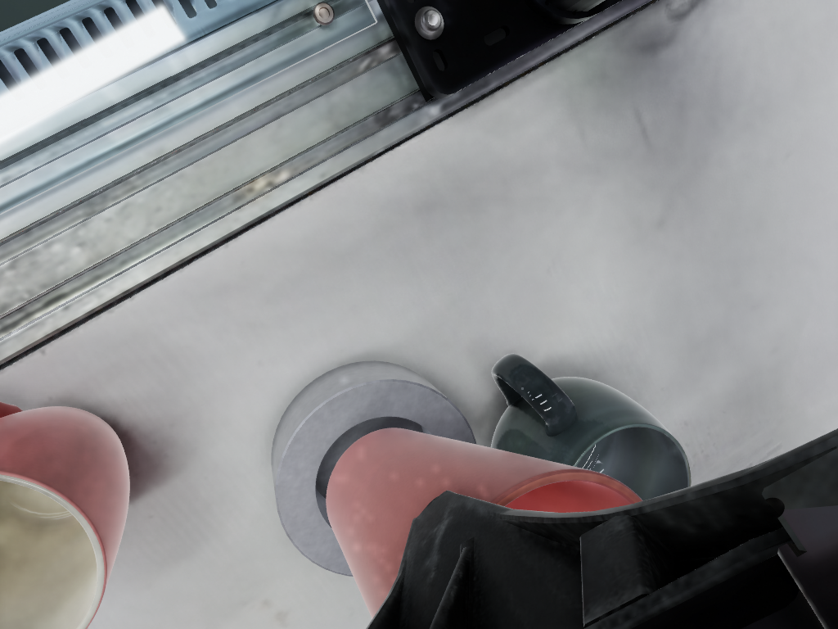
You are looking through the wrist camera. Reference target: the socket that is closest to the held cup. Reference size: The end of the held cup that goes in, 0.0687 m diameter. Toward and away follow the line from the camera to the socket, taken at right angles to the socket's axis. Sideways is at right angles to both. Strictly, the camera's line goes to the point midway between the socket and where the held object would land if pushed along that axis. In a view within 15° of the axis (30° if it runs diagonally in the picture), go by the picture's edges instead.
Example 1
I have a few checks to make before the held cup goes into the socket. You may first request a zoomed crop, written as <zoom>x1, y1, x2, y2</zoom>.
<zoom>200, 290, 490, 580</zoom>
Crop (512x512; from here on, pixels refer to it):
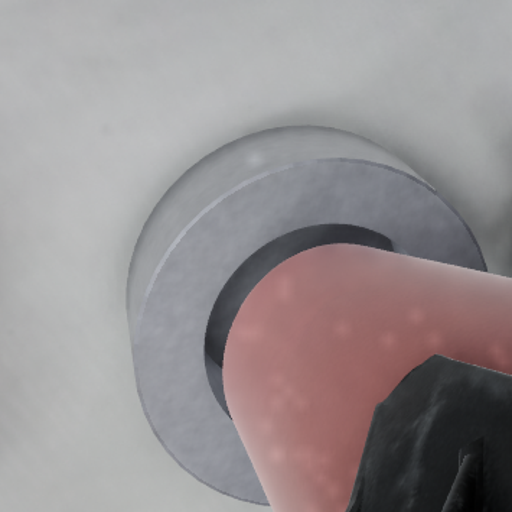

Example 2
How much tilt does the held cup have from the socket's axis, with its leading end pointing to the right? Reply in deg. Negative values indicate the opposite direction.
-10

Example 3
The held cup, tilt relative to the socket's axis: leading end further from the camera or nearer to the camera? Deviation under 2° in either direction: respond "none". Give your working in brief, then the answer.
Leading end at (328, 353)
30 mm back along its center line: (373, 389)
If it were straight, that would be at (358, 408)
The difference has a component of 7.2 px nearer to the camera
At about 3.56 px/mm, that's 7.2 / 3.56 = 2.0 mm
Its tail end leans asin(2.0 / 30) = 4° that way, so its leading end points further from the camera
=> further

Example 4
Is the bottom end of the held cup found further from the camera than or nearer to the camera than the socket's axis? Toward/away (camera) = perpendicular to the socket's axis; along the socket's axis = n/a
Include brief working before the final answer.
Leading end at (328, 353), socket at (323, 337)
Gap along the axis ≈ 25.5 mm
Pushed straight in, it lands at (307, 314)
Its miss has a component of 27.3 px nearer to the camera
Scale that way ≈ 3.01 px/mm
Offset = 27.3 / 3.01 = 9.1 mm
=> nearer
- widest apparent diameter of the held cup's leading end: 230 px
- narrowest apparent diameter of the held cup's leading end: 195 px
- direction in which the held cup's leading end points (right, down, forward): [-0.42, -0.02, 0.91]
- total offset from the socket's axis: 9.1 mm
